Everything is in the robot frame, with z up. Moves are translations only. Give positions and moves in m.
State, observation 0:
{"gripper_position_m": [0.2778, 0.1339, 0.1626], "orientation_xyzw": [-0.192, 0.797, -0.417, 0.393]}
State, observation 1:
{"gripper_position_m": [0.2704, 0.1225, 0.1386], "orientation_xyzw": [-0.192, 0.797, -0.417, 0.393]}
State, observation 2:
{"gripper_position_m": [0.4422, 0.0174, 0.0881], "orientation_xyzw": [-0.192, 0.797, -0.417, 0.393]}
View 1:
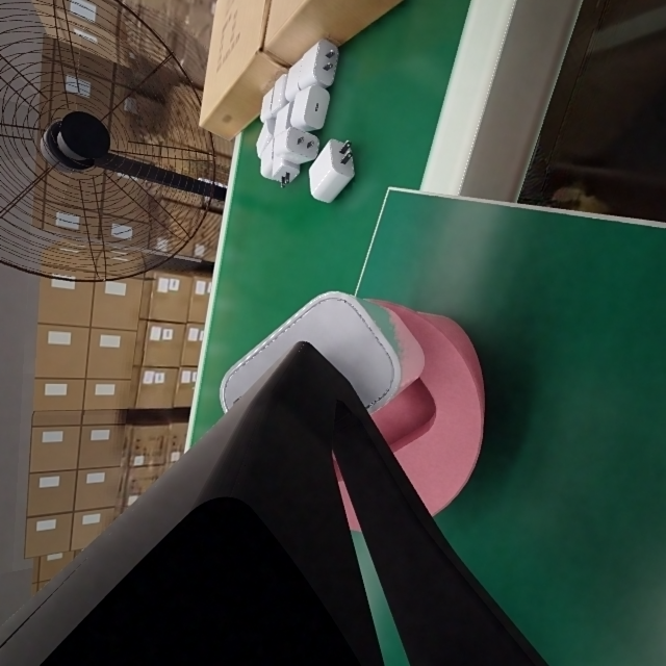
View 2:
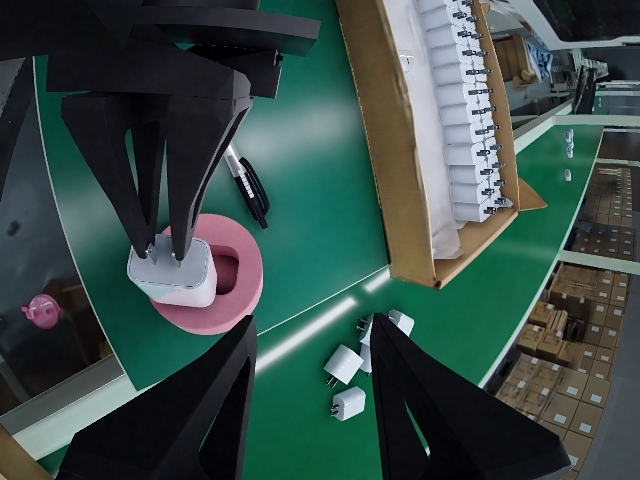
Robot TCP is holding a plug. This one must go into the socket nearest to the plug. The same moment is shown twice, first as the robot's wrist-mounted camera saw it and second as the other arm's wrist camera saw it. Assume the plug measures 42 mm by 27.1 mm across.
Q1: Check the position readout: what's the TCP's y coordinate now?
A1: 0.0174 m

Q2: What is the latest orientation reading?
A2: [-0.192, 0.797, -0.417, 0.393]

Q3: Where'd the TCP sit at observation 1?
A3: [0.2704, 0.1225, 0.1386]
